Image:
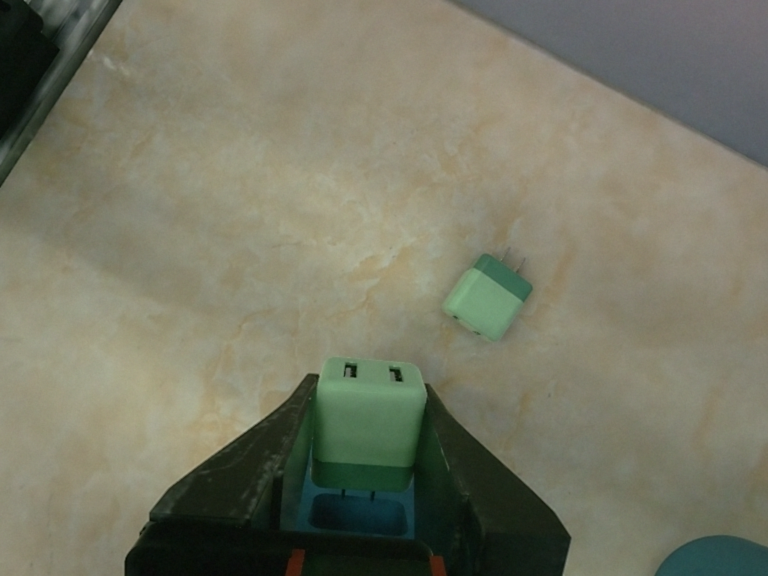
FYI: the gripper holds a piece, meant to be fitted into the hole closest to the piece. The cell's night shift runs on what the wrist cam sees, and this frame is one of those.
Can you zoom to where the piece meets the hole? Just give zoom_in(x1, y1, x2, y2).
zoom_in(210, 306, 480, 576)
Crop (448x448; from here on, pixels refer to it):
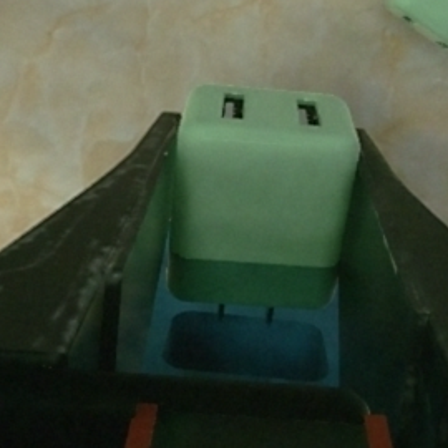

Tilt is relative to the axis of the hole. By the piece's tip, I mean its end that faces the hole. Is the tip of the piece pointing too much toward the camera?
No

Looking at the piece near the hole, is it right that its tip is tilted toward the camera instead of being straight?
No

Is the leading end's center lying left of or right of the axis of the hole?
Left

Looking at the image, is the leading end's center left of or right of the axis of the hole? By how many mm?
1.5 mm left

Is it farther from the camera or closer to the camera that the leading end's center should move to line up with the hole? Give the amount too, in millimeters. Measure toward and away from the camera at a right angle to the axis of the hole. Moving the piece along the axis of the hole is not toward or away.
1.8 mm farther

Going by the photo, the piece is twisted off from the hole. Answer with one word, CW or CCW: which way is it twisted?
CCW

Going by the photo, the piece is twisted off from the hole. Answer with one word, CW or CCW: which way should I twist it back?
CW
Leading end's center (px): [244, 319]
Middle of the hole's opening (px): [247, 343]
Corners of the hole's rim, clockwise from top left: [175, 308], [320, 323], [332, 383], [158, 366]
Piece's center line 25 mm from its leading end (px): [254, 239]
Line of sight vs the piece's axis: 44 deg
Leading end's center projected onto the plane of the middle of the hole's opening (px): [240, 346]
